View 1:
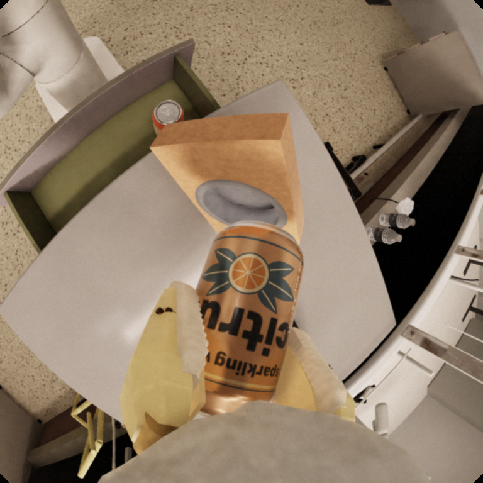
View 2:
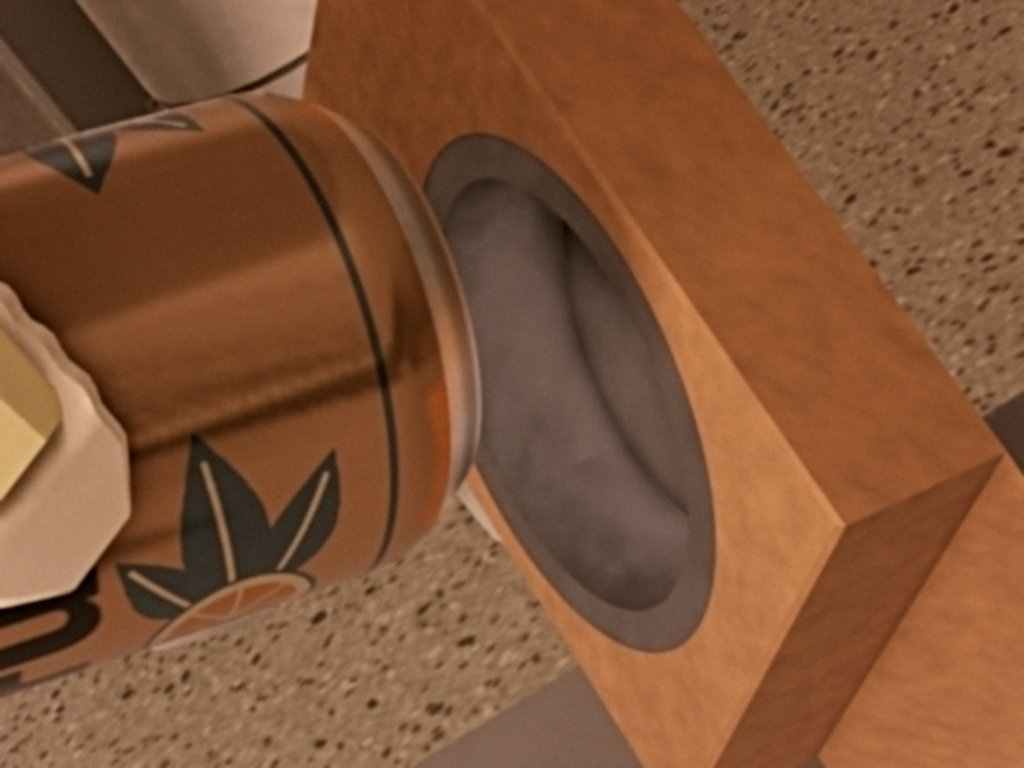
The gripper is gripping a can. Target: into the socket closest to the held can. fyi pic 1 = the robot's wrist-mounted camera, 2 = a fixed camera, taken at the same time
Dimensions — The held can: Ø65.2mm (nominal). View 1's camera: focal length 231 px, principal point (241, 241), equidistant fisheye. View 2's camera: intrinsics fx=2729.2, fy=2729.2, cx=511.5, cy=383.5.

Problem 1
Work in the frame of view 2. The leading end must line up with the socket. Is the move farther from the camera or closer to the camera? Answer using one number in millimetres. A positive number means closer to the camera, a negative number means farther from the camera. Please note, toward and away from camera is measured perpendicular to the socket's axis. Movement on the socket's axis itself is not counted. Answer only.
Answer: -22.3
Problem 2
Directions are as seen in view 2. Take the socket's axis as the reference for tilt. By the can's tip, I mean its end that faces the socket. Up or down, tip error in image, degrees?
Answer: Down 4°
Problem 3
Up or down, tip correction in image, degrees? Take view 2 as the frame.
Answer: Up 4°
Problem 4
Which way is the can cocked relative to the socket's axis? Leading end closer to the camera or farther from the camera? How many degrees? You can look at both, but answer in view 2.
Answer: 1° farther
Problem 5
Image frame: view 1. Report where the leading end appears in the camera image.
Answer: (261, 240)
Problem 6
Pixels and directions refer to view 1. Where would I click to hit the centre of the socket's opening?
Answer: (239, 210)
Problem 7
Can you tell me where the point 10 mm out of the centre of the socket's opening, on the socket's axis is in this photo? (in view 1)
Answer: (236, 220)
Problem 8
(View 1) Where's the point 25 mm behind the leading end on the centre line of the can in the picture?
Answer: (253, 272)
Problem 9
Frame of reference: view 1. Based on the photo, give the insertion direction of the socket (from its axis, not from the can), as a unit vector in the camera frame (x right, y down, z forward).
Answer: [0.29, -0.89, 0.35]
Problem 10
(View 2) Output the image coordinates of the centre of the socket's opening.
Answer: (556, 396)
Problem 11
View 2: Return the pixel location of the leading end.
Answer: (389, 308)
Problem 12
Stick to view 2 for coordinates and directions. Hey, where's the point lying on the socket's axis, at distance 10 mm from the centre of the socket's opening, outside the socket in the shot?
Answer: (498, 421)
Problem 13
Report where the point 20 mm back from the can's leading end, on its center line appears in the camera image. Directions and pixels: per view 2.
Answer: (252, 348)
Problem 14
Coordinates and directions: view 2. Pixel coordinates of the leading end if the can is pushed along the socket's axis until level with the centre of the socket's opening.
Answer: (564, 239)
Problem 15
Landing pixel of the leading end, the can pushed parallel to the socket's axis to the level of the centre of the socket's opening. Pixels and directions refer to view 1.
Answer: (271, 208)
